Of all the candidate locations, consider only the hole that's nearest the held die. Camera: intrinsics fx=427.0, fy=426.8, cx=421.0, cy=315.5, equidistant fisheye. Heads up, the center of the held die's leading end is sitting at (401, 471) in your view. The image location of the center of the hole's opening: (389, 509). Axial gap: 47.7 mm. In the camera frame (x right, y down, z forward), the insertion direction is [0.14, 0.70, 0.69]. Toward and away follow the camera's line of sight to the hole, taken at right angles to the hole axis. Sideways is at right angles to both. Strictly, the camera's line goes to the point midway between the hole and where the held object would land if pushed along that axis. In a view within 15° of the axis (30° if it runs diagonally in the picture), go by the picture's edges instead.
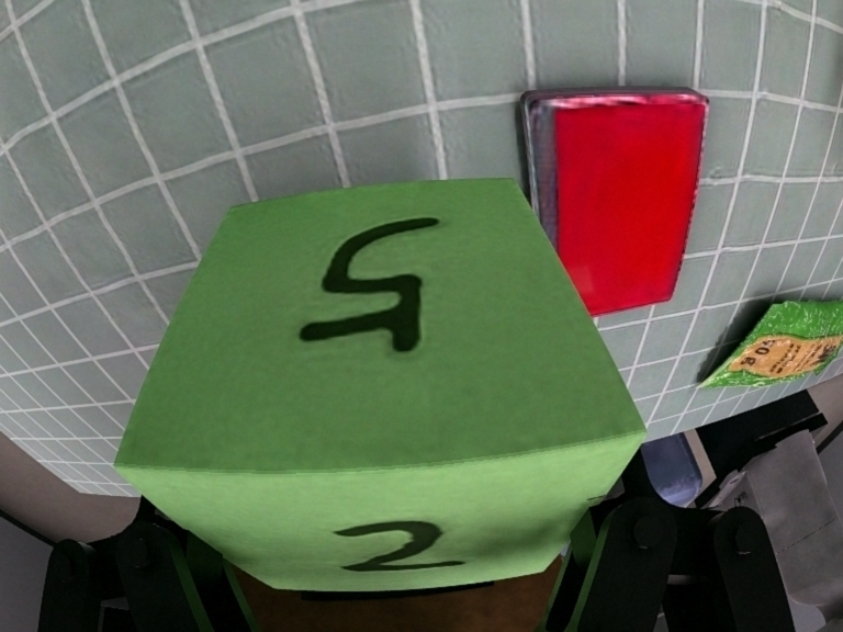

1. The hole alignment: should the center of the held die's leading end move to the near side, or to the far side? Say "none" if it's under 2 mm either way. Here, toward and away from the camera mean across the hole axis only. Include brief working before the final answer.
Leading end at (401, 471), hole at (389, 509)
Gap along the axis ≈ 47.7 mm
Pushed straight in, it lands at (424, 520)
Its miss has a component of 25.2 px to the near side
Scale that way ≈ 2.32 px/mm
Offset = 25.2 / 2.32 = 10.9 mm
Answer: far side
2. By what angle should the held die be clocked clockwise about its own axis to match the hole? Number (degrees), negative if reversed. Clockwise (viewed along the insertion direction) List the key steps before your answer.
Across its leading end, its midline runs from (284, 475) to (521, 459)
Matched to the hole, that would run from (284, 476) to (520, 457)
So it's rolled about 1° clockwise
Answer: -1
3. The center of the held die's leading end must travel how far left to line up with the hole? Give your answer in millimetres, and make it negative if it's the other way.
9.8
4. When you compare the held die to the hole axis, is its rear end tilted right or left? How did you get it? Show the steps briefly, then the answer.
Leading end at (401, 471)
50 mm back along its center line: (378, 359)
If it were straight, that would be at (356, 366)
The difference has a component of 23.6 px right
At about 4.95 px/mm, that's 23.6 / 4.95 = 4.8 mm
Its rear end leans asin(4.8 / 50) = 6° that way, so its leading end points left
Answer: right
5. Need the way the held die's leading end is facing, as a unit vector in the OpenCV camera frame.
[0.05, 0.73, 0.68]
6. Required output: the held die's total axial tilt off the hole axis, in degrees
6°
